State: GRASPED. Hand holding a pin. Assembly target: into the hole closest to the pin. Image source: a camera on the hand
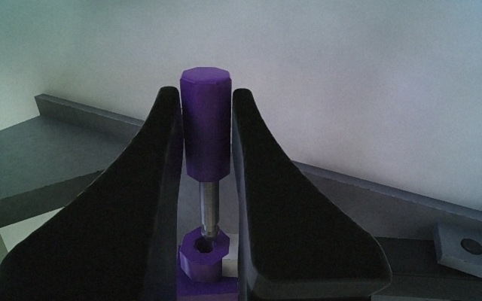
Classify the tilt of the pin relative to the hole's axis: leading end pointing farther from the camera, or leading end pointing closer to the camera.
Farther
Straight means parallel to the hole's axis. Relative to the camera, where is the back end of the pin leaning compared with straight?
Toward the camera
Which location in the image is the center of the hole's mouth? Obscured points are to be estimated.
(205, 244)
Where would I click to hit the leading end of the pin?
(210, 238)
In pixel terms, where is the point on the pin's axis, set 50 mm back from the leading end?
(207, 142)
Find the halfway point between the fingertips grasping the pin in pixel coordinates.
(207, 99)
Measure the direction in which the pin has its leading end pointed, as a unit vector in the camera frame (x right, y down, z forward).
[-0.03, 0.85, 0.53]
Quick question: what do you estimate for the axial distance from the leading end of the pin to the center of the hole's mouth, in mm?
3 mm
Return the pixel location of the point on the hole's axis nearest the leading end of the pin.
(205, 239)
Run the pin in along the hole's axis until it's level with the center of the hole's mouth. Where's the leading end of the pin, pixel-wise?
(210, 243)
